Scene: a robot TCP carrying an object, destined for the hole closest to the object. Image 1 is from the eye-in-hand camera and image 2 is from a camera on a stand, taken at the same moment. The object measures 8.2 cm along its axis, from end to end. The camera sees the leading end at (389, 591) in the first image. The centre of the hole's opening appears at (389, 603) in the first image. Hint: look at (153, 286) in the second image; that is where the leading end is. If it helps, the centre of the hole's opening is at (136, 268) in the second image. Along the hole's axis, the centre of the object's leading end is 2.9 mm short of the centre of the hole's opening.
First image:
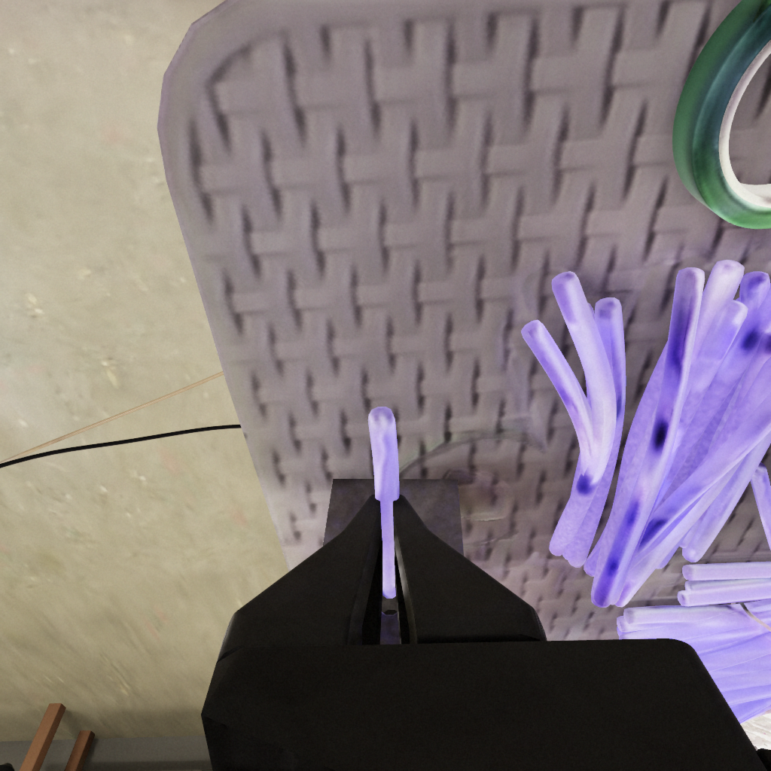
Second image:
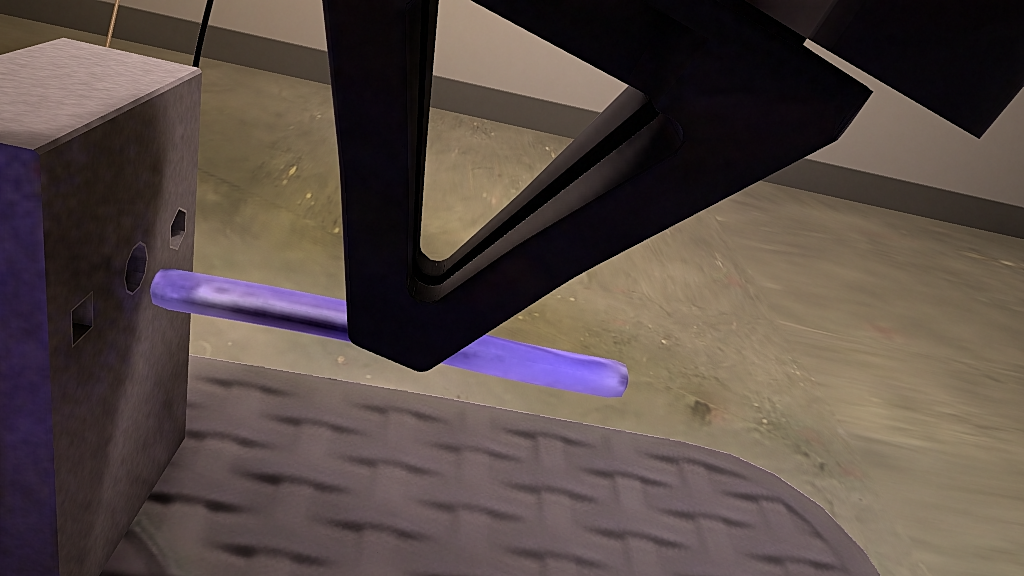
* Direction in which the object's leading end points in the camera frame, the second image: [-0.97, -0.21, -0.09]
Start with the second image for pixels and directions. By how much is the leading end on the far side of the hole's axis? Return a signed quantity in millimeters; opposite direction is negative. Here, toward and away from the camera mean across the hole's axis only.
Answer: 1
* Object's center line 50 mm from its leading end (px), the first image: (385, 496)
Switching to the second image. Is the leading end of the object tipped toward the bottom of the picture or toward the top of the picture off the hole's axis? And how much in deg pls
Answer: 0°
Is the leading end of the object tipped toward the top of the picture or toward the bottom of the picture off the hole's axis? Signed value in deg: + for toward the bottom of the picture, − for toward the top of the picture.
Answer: 0
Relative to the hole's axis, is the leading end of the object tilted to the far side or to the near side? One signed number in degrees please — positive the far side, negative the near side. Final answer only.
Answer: 0
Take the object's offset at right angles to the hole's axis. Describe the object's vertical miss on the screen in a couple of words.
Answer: Too far down
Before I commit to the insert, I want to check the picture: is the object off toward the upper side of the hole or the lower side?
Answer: It's off toward the lower side in the picture.
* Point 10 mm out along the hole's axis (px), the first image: (388, 587)
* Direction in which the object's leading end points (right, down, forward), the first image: [0.03, 0.78, 0.62]
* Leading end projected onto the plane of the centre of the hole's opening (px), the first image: (390, 596)
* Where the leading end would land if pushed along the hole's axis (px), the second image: (136, 282)
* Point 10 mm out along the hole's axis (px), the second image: (197, 280)
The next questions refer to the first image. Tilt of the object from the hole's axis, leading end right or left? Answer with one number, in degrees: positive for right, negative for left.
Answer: -1
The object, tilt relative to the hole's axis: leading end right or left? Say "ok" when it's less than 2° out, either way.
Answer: ok
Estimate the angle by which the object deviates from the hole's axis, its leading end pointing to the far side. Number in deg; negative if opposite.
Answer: 0
